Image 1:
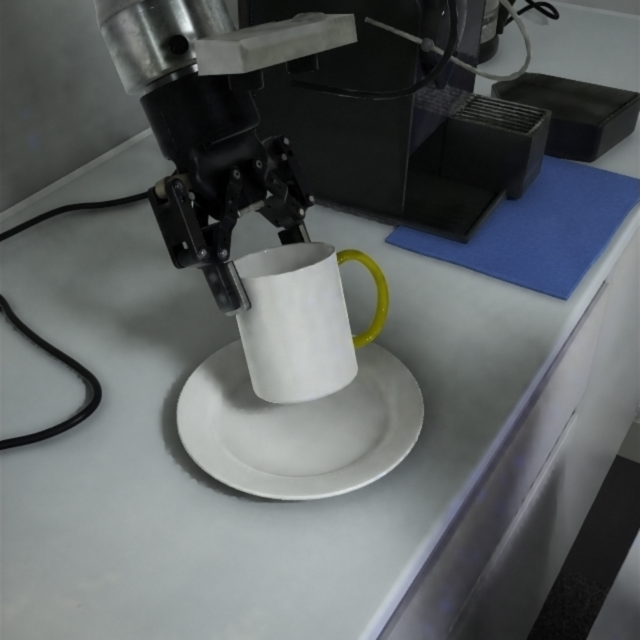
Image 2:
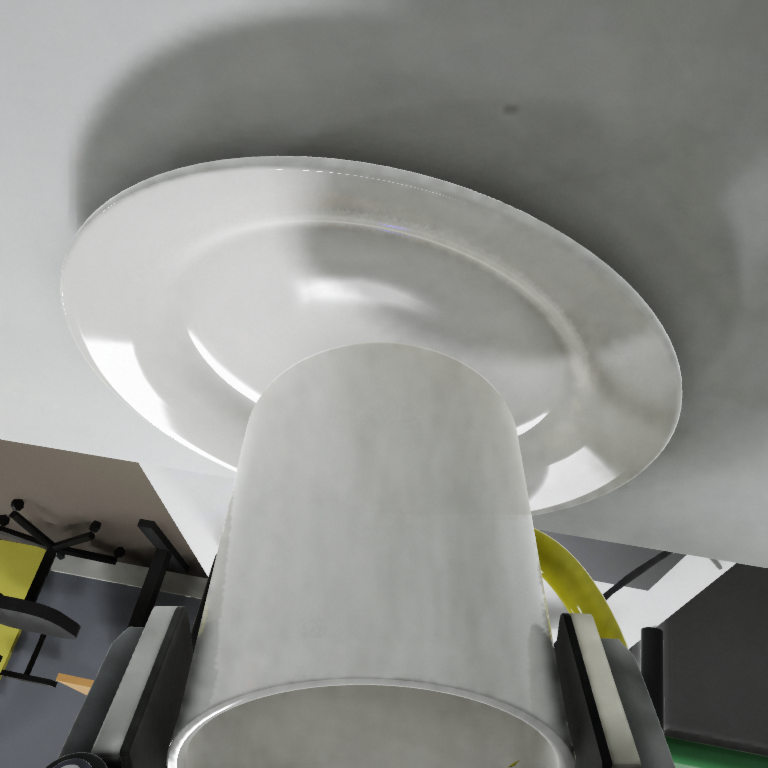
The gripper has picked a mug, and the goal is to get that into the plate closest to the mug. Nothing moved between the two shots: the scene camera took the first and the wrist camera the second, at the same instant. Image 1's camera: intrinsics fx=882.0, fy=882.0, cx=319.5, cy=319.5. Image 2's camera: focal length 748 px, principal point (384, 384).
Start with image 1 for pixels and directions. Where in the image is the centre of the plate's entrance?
(300, 402)
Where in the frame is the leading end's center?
(306, 381)
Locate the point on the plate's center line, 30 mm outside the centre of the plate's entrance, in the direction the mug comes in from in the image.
(299, 373)
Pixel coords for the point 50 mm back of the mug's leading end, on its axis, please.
(293, 320)
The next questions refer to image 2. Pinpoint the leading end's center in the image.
(381, 444)
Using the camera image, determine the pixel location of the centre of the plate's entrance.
(360, 399)
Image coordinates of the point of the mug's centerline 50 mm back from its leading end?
(377, 583)
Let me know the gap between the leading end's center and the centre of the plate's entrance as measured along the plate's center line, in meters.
0.0147 m
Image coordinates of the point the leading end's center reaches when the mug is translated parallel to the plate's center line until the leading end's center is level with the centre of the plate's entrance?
(390, 403)
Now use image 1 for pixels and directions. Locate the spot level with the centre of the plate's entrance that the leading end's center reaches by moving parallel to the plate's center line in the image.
(306, 395)
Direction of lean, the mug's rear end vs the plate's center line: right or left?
left
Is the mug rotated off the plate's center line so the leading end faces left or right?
right
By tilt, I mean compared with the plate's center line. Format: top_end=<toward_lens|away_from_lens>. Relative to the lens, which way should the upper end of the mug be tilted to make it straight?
top_end=toward_lens
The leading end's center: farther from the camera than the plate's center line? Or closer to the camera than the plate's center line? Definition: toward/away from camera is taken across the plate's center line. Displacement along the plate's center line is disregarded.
farther
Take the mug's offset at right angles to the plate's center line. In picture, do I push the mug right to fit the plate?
No
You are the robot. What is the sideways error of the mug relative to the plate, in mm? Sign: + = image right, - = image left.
+5.2 mm
